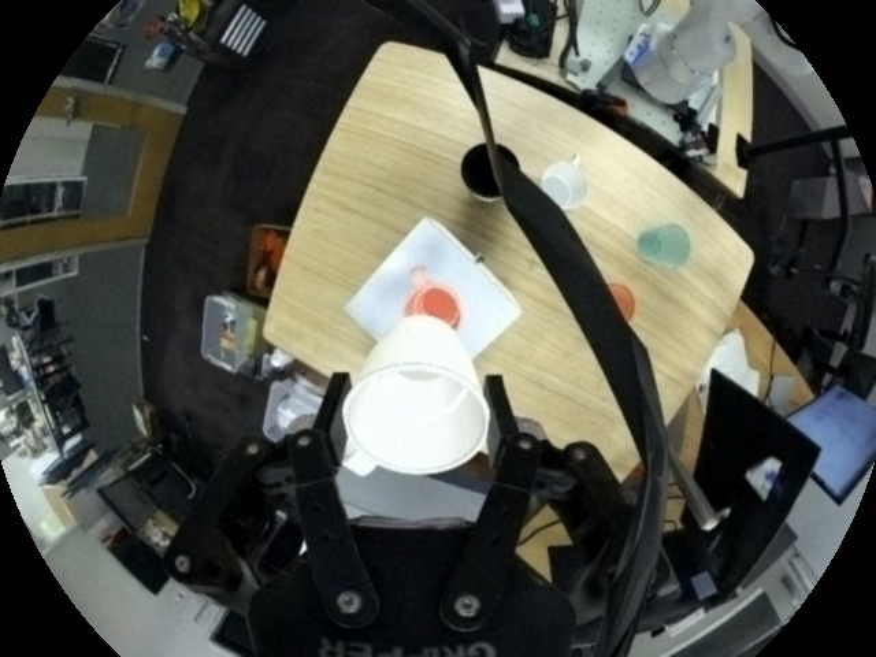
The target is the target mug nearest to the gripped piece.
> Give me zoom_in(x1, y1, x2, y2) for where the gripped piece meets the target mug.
zoom_in(300, 250, 530, 480)
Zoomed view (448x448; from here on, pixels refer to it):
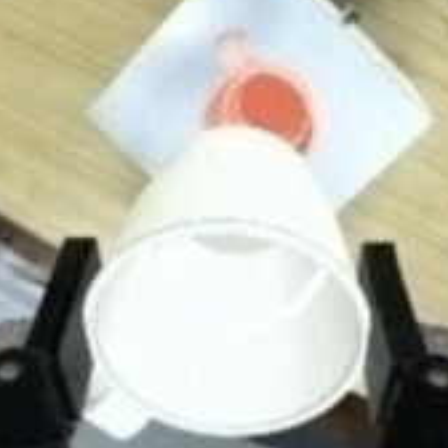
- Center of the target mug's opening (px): (257, 126)
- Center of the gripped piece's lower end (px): (236, 194)
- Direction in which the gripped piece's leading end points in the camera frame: [-0.01, -0.43, 0.90]
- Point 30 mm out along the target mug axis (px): (249, 139)
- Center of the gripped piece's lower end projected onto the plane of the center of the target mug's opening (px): (283, 105)
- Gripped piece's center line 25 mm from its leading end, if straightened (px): (220, 225)
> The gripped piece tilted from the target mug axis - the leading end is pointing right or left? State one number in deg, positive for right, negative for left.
-7
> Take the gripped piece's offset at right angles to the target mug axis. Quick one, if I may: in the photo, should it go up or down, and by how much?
Down, 12 mm
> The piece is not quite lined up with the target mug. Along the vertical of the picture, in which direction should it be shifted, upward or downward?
Downward
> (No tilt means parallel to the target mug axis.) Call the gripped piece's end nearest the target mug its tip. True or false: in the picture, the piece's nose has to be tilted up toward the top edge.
False
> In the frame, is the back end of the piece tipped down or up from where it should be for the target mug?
down
